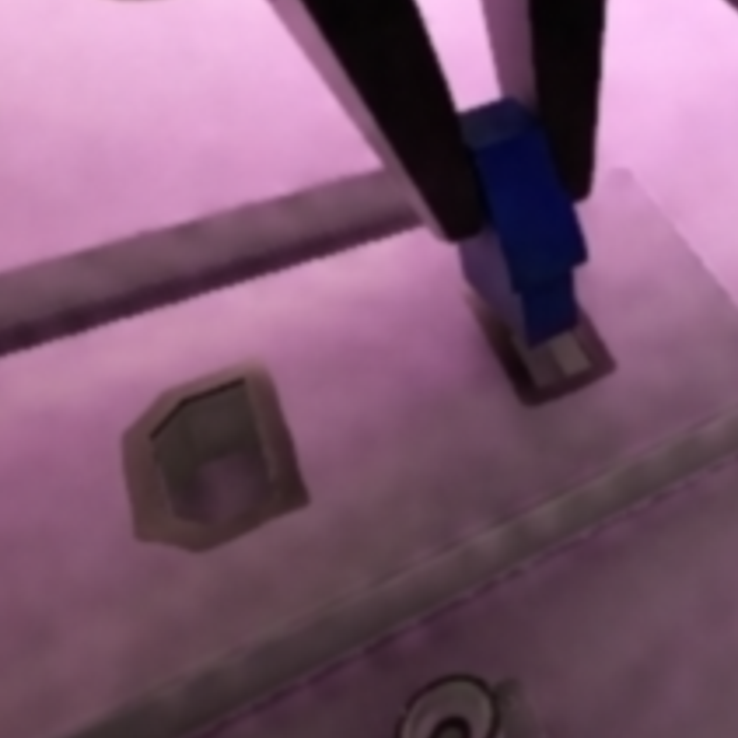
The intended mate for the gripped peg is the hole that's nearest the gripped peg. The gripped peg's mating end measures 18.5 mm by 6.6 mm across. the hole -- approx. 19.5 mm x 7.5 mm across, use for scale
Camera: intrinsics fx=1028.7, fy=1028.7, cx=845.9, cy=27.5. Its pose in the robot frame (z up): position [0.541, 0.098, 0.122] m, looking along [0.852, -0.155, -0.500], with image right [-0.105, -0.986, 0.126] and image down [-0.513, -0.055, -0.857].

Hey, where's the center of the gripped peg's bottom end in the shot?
(519, 301)
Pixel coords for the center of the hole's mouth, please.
(536, 325)
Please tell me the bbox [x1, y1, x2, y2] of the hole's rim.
[481, 268, 595, 389]
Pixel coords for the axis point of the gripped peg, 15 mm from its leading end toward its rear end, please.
(504, 200)
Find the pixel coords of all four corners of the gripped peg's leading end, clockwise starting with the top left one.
(463, 278), (511, 257), (579, 325), (529, 350)
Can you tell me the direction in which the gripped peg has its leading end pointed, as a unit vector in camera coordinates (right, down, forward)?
[-0.01, 0.92, 0.40]
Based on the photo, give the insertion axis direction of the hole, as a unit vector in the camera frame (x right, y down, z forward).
[-0.13, 0.86, 0.50]
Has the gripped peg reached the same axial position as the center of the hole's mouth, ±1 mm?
No
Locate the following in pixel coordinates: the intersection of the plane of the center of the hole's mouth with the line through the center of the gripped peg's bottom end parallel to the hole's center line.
(521, 333)
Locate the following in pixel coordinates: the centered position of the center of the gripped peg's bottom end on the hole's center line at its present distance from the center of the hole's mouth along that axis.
(535, 293)
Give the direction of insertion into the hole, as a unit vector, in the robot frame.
[0.00, 0.00, -1.00]
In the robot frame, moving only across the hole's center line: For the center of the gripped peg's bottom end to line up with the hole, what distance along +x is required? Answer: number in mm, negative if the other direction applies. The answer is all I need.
1.4
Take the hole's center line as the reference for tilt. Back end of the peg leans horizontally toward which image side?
Left
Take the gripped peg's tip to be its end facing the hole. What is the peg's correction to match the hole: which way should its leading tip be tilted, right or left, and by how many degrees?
Left, 5 degrees
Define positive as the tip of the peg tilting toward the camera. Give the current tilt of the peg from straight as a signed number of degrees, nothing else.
8
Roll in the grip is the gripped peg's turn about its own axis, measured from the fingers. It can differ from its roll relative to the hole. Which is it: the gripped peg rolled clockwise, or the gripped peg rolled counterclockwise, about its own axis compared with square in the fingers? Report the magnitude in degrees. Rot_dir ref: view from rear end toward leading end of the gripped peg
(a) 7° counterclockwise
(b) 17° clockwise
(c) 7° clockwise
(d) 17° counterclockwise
a
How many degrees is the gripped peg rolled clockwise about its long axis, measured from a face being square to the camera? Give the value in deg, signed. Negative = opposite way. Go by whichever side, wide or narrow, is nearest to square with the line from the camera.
-21
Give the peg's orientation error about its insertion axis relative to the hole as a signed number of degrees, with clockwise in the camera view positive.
-6°
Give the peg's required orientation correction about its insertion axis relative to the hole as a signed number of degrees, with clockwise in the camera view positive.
6°
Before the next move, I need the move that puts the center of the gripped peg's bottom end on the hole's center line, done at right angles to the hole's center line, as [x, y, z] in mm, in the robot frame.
[1.4, -1.8, 0.0]
